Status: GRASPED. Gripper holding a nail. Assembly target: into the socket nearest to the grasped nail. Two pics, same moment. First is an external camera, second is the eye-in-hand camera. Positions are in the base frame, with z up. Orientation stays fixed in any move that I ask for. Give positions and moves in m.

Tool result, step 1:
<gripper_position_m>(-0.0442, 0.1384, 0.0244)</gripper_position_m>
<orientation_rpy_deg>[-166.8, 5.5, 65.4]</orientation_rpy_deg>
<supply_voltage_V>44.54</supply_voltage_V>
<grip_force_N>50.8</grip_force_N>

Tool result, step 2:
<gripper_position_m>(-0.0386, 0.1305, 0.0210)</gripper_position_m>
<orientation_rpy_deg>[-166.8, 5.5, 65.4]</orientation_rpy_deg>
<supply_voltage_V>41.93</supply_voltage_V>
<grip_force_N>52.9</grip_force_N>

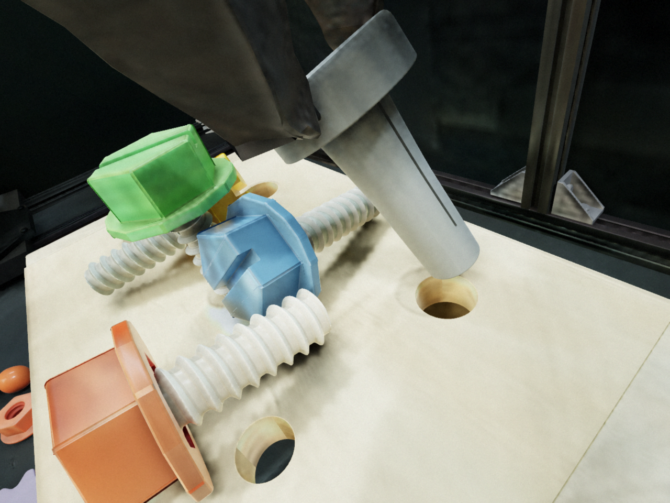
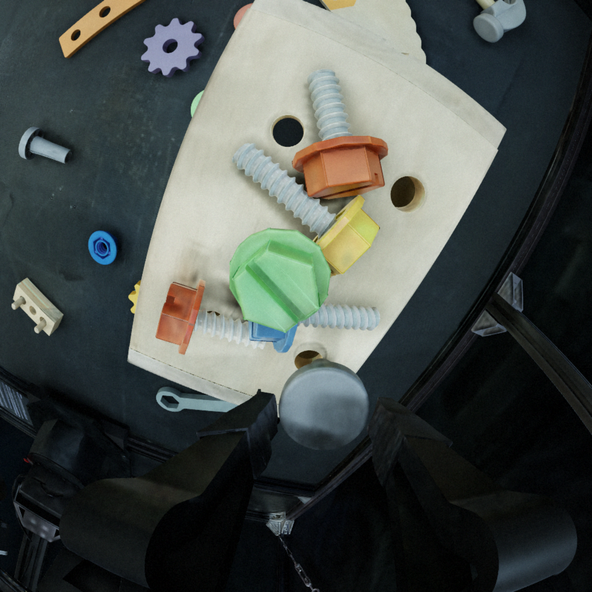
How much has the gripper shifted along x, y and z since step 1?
(0.0056, -0.0079, -0.0034)
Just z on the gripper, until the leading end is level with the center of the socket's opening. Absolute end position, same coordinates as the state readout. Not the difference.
(-0.0386, 0.1305, 0.0140)
